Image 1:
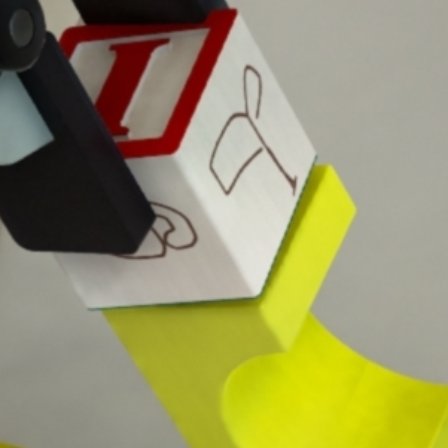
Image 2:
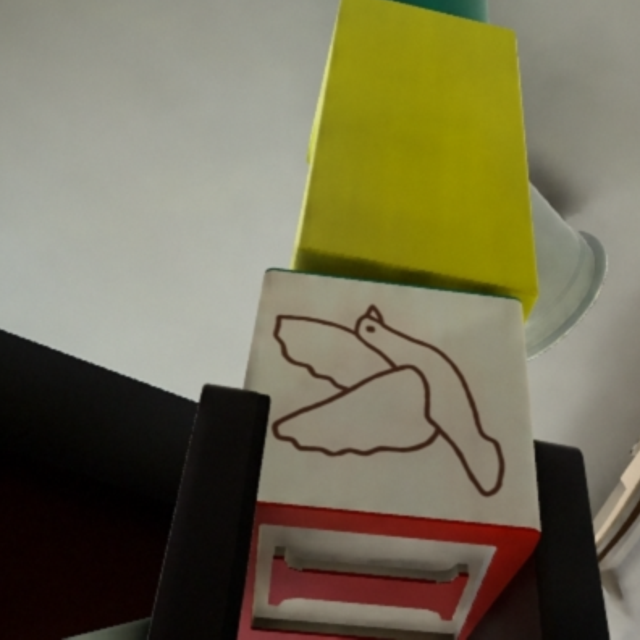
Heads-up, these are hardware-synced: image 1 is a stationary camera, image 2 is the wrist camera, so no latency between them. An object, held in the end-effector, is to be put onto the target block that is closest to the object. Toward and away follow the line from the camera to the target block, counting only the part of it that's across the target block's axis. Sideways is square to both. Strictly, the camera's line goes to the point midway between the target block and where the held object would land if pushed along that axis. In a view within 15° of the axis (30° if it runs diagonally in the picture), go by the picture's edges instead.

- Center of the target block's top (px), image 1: (214, 234)
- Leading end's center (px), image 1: (202, 231)
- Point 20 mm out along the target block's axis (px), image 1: (158, 140)
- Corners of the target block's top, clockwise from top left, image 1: (171, 165), (333, 162), (260, 308), (94, 307)
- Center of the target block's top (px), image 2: (393, 351)
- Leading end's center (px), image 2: (379, 363)
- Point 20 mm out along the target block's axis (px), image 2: (386, 488)
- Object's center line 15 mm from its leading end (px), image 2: (373, 467)
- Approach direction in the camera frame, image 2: [0.02, -0.69, 0.72]
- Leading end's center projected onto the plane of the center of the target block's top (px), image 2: (380, 348)
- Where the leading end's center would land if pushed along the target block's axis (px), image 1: (209, 243)

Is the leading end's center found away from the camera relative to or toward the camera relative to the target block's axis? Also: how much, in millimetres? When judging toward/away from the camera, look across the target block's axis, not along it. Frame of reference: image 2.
Toward, 0.4 mm

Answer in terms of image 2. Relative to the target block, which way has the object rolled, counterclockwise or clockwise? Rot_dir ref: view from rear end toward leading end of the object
Counterclockwise

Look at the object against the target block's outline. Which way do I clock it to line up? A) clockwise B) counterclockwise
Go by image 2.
A

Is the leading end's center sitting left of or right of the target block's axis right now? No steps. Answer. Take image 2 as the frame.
Left

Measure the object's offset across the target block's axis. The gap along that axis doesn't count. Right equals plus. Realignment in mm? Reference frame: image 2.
1.7 mm

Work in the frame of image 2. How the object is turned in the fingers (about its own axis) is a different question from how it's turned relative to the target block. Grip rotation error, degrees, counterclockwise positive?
+7°

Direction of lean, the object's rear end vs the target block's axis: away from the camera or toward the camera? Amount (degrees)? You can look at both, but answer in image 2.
0°

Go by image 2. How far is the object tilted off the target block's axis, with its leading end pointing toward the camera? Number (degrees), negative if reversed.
0
